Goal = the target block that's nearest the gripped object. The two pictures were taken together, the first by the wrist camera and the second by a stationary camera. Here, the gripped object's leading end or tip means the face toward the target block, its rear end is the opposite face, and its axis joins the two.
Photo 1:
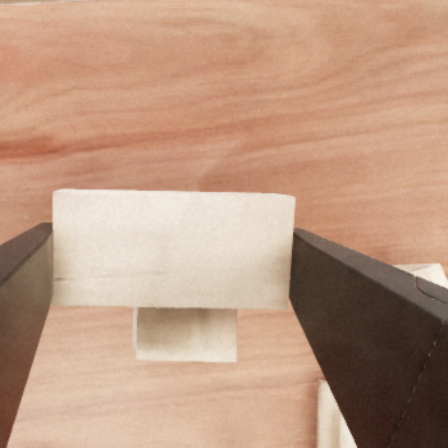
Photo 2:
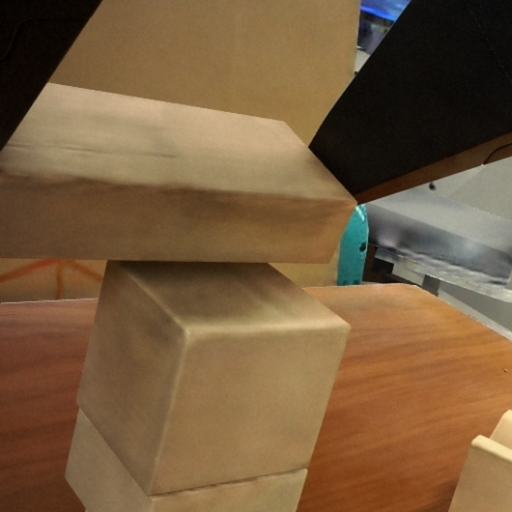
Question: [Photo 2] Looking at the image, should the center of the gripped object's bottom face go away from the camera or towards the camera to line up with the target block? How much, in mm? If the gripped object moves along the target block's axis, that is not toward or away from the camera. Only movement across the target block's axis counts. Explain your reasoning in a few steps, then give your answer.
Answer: Leading end at (147, 211), target block at (231, 289)
Gap along the axis ≈ 5.8 mm
Pushed straight on, it lands at (140, 243)
Its miss has a component of 26.2 px away from the camera
Scale that way ≈ 1.98 px/mm
Offset = 26.2 / 1.98 = 13.2 mm
Answer: Towards, 13.2 mm
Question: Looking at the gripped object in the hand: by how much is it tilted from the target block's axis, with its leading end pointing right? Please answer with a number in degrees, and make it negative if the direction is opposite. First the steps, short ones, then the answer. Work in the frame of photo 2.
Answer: Leading end at (147, 211)
10 mm back along its center line: (165, 162)
If it were straight, that would be at (159, 156)
The difference has a component of 7.4 px right
At about 6.4 px/mm, that's 7.4 / 6.4 = 1.2 mm
Its rear end leans asin(1.2 / 10) = 7° that way, so its leading end points left
Answer: -7
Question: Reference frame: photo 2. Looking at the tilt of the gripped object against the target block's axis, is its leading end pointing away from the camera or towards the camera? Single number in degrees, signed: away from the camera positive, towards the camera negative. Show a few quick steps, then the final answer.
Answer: If it were straight, the gripped object would be seen about 73° from end-on
It's seen about 61° from end-on
Its rear end leans 73 - 61 = 12° towards the camera, so its leading end points away from the camera
Answer: 12
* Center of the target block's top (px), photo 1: (187, 310)
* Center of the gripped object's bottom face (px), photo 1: (167, 242)
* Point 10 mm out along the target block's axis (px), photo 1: (193, 314)
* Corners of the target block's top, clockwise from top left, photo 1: (136, 258), (237, 260), (239, 363), (134, 362)
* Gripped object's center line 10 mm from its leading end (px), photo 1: (171, 249)
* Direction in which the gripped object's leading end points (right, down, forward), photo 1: [-0.01, -0.12, 0.99]
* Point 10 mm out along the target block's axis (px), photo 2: (245, 233)
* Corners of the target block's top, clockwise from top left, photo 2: (103, 252), (262, 257), (355, 325), (190, 332)
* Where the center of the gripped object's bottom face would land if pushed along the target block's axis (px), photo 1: (164, 243)
